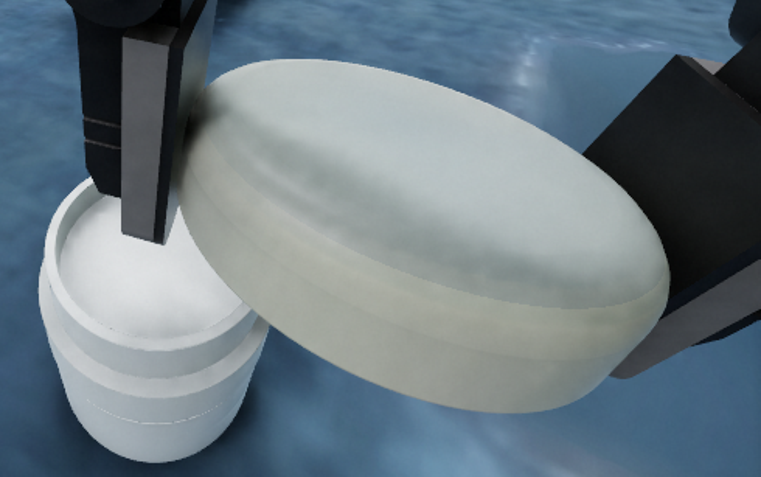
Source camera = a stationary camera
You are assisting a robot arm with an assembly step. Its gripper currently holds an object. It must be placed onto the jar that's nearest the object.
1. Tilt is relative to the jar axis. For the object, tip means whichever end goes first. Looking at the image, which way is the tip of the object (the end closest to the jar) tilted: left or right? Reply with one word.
left
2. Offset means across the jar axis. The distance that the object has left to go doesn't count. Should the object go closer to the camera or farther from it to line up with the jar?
Farther
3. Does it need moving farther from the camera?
Yes.
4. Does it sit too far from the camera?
No.
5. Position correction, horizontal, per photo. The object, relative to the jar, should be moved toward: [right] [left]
Left
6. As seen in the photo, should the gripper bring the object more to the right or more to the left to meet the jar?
It should bring it more to the left.
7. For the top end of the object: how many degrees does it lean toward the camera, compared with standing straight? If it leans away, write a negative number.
-11°
